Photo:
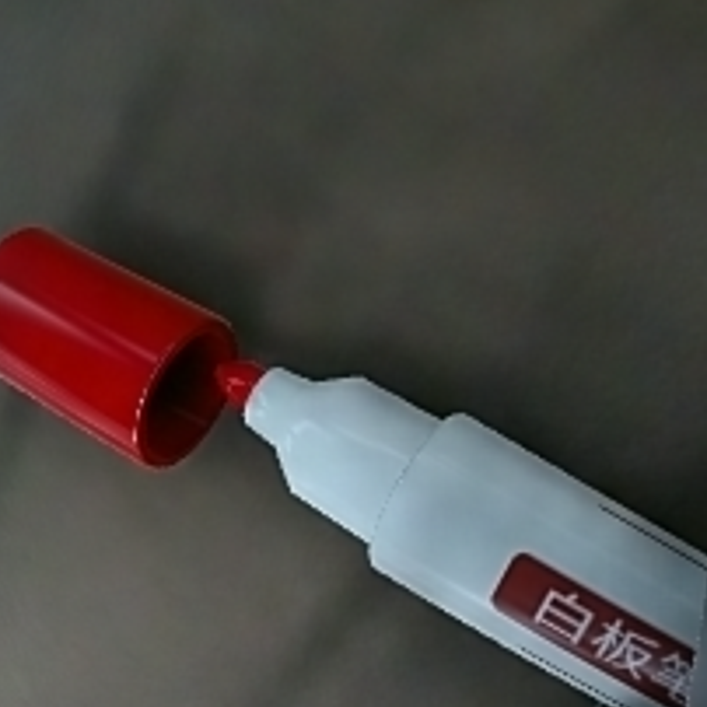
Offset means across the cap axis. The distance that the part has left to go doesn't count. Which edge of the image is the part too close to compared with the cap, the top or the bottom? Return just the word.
top
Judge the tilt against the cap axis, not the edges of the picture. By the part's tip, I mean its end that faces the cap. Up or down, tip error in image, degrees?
Up 4°
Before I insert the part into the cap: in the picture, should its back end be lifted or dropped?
Lifted
